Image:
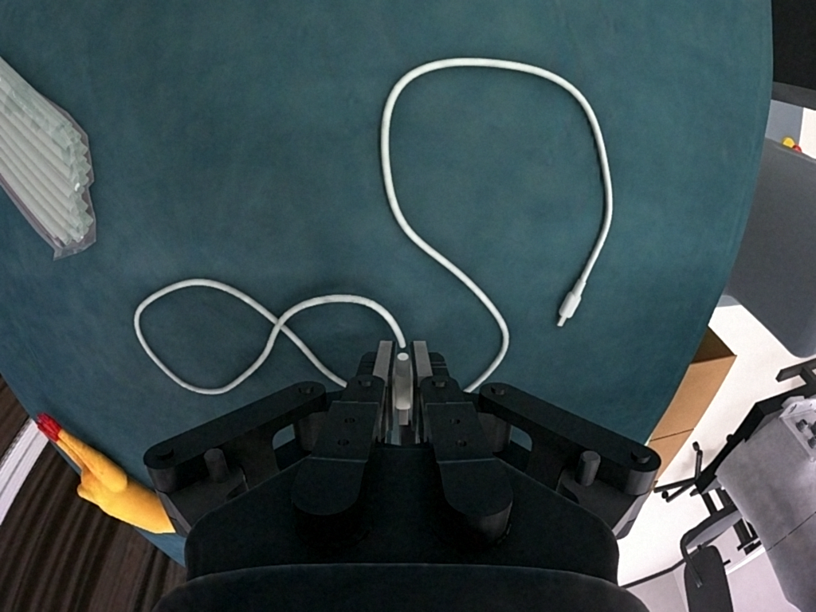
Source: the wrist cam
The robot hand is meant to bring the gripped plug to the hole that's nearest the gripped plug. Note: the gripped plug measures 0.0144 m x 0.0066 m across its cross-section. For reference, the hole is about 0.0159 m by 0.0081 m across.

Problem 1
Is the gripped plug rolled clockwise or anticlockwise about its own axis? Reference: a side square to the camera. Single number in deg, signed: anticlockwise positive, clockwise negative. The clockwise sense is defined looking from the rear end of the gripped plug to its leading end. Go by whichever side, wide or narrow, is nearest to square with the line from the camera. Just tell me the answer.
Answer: 2
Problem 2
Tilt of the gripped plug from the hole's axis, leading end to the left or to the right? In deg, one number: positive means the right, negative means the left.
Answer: -1
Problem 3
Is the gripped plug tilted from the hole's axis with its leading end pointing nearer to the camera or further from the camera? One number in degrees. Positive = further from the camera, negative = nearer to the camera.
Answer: 5
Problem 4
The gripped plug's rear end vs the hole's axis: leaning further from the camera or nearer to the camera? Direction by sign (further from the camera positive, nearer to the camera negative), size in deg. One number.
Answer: -5
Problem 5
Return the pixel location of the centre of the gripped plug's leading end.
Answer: (402, 413)
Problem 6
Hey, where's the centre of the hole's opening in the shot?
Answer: (408, 433)
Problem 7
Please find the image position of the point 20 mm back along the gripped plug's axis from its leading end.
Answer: (402, 385)
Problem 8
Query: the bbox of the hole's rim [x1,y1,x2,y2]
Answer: [399, 420, 417, 446]
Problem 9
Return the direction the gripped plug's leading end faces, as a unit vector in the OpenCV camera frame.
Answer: [-0.01, 0.80, 0.61]
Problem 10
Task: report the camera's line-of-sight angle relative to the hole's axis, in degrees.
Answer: 38°
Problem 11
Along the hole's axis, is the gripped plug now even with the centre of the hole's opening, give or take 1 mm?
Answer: No
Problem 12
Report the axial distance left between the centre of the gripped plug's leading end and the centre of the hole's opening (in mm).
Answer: 14.3 mm
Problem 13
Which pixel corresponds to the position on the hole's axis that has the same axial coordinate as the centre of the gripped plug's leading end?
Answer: (408, 414)
